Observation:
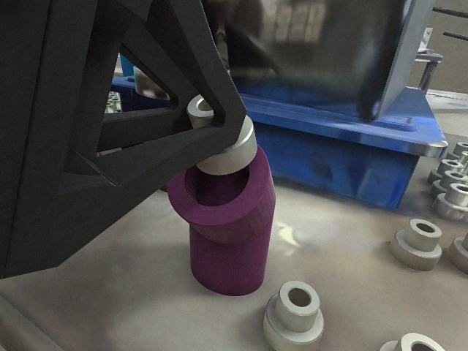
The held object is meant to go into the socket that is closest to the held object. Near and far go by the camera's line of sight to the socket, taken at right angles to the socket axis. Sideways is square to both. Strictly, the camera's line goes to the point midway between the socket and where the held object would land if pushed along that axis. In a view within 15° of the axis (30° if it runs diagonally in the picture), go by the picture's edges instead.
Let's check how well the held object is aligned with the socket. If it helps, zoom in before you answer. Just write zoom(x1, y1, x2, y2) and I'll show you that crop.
zoom(130, 100, 270, 240)
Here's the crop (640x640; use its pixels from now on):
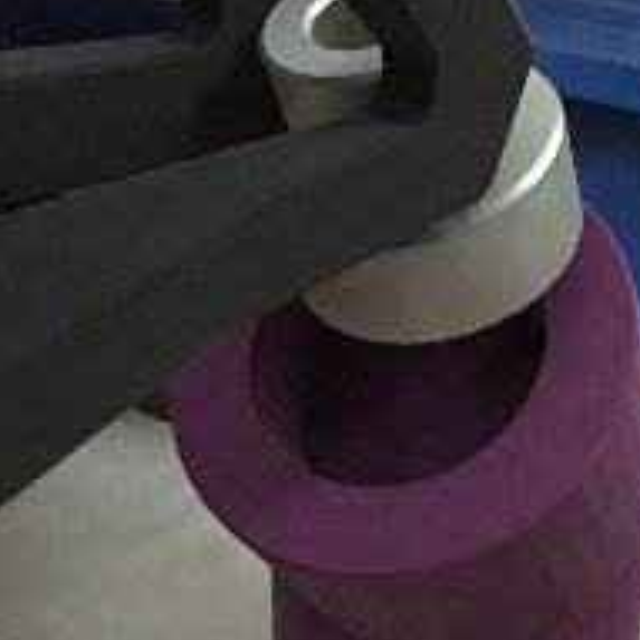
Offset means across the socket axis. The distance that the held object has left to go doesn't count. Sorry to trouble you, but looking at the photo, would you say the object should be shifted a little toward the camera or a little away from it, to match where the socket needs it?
toward
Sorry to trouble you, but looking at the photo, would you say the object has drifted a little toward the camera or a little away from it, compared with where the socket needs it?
away
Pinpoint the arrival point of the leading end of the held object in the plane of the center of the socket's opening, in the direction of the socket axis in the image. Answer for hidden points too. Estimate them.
(453, 271)
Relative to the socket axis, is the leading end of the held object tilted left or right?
left
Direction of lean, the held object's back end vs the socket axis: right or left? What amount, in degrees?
7° right
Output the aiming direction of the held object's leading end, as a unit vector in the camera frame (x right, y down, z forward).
[0.20, 0.67, 0.71]
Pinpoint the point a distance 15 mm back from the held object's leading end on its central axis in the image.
(399, 114)
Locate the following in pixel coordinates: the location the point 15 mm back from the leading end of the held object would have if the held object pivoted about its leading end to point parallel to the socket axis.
(393, 143)
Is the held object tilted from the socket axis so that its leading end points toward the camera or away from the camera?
toward
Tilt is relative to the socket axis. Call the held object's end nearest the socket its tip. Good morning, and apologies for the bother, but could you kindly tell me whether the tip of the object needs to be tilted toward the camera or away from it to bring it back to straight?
Away
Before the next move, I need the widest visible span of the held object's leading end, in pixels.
294
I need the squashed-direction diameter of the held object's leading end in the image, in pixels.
191
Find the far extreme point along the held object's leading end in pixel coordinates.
(387, 158)
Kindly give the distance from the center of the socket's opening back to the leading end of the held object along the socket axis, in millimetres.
7
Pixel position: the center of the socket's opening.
(394, 342)
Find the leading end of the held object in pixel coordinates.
(436, 234)
